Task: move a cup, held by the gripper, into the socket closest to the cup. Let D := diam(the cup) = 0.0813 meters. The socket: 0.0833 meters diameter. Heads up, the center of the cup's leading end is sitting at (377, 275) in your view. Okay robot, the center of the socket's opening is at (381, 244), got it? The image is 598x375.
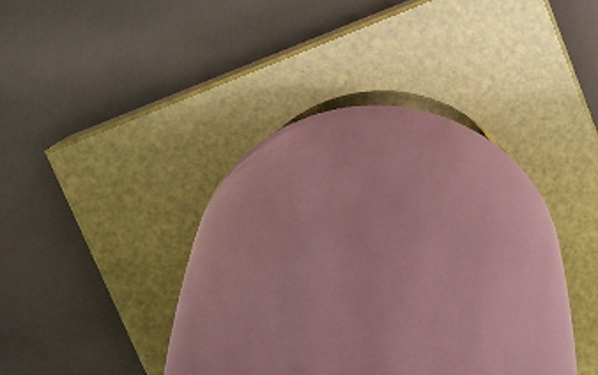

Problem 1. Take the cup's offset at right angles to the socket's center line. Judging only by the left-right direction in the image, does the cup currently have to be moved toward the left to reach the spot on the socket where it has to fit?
No
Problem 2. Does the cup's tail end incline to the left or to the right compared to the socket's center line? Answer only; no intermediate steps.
Left
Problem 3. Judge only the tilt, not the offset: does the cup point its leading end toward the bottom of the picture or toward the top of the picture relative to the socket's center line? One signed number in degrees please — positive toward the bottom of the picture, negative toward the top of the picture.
-13
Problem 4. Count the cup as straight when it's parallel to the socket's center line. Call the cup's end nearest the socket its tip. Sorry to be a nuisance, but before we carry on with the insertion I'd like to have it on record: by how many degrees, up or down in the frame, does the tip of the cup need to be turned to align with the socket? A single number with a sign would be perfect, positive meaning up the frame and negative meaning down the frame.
-13°
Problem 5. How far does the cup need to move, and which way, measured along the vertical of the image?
4.6 mm toward the bottom
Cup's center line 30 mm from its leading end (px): (373, 353)
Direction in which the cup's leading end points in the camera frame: [-0.01, -0.32, 0.95]
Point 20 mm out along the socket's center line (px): (387, 264)
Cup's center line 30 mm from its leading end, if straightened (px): (389, 320)
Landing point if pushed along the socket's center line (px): (365, 227)
